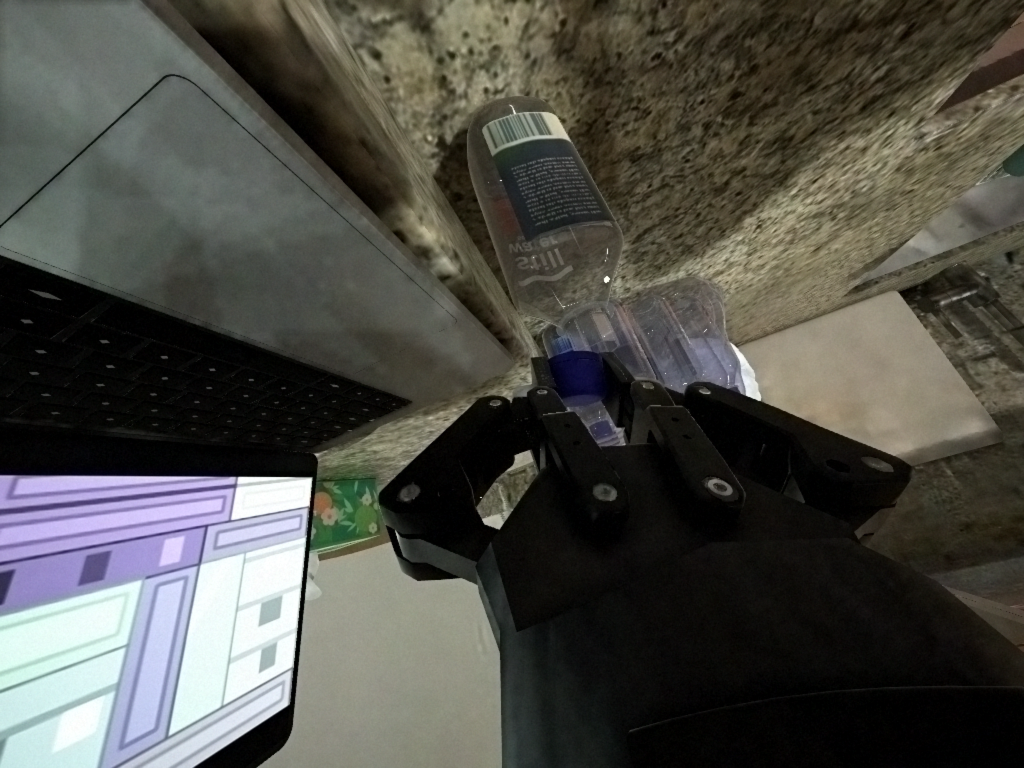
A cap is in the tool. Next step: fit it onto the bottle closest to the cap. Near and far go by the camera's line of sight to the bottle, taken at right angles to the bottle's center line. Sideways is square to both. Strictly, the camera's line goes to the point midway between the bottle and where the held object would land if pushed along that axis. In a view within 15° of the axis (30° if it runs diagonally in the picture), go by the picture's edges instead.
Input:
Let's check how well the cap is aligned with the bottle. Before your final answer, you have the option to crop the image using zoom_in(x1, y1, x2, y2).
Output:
zoom_in(510, 250, 700, 440)
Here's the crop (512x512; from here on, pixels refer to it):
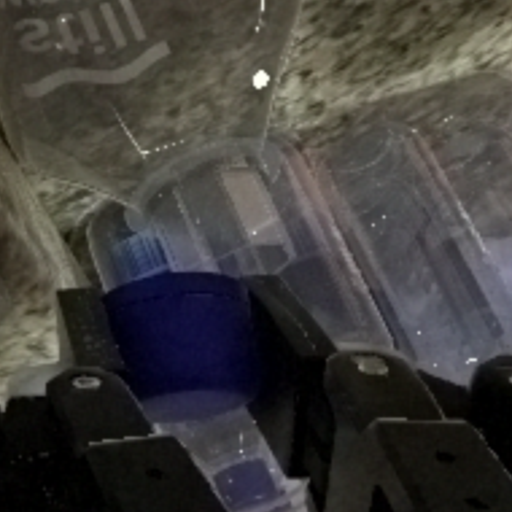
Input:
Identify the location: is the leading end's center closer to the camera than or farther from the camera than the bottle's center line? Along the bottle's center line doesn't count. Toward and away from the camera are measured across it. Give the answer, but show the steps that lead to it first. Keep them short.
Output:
Leading end at x=168, y=303, bottle at x=238, y=272
Gap along the axis ≈ 3.2 mm
Pushed straight on, it lands at x=162, y=288
Its miss has a component of 14.8 px closer to the camera
Scale that way ≈ 1.97 px/mm
Offset = 14.8 / 1.97 = 7.5 mm
Answer: closer
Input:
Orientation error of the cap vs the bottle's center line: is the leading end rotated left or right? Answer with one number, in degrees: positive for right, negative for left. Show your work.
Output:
Leading end at x=168, y=303
20 mm back along its center line: x=182, y=404
If it were straight, that would be at x=206, y=398
The difference has a component of 24.6 px left
At about 5.6 px/mm, that's 24.6 / 5.6 = 4.4 mm
Its rear end leans asin(4.4 / 20) = 13° that way, so its leading end points right
Answer: 13
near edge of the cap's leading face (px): x=153, y=274
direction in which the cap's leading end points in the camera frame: [-0.06, -0.95, 0.32]
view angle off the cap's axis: 69°
